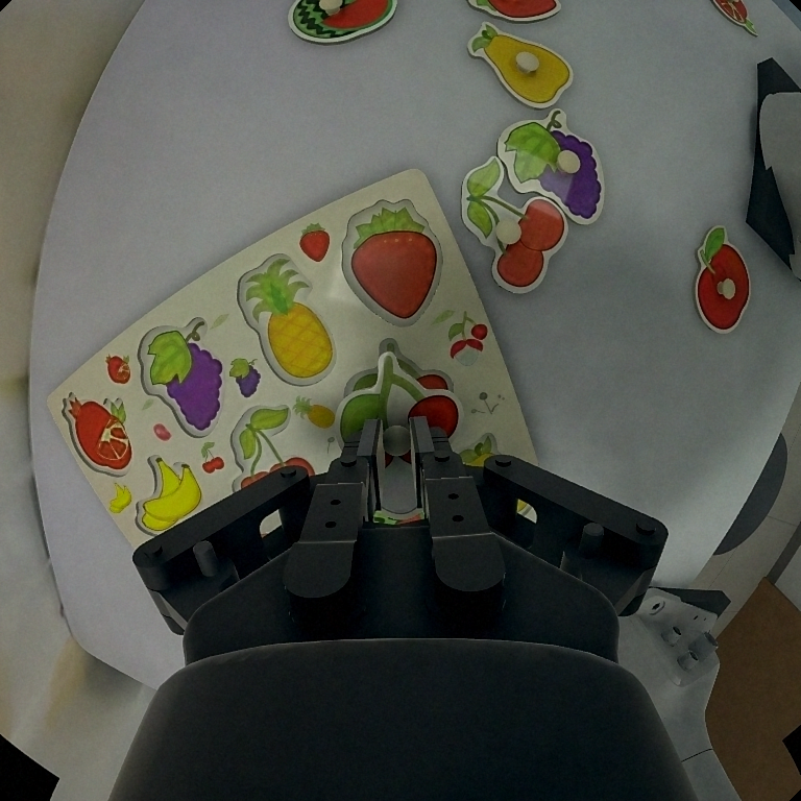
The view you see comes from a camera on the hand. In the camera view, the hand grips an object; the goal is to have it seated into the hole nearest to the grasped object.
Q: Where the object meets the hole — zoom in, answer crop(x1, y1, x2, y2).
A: crop(250, 310, 550, 610)
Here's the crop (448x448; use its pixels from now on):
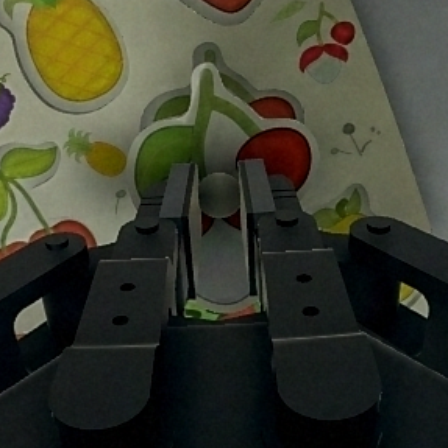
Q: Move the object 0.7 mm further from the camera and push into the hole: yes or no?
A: No. That move goes the wrong way. Tilt the object's rear end 6° further from the camera, pivoting on its leading end. Move the object 0.7 mm nearer to the camera. Then guide it straight in.
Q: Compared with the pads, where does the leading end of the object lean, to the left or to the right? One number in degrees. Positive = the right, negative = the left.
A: 0
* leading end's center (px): (215, 194)
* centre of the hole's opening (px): (216, 155)
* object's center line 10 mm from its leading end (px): (214, 204)
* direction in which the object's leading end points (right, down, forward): [0.00, -0.19, 0.98]
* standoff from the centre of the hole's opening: 33.3 mm
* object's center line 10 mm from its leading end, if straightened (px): (214, 208)
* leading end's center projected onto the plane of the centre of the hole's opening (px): (215, 157)
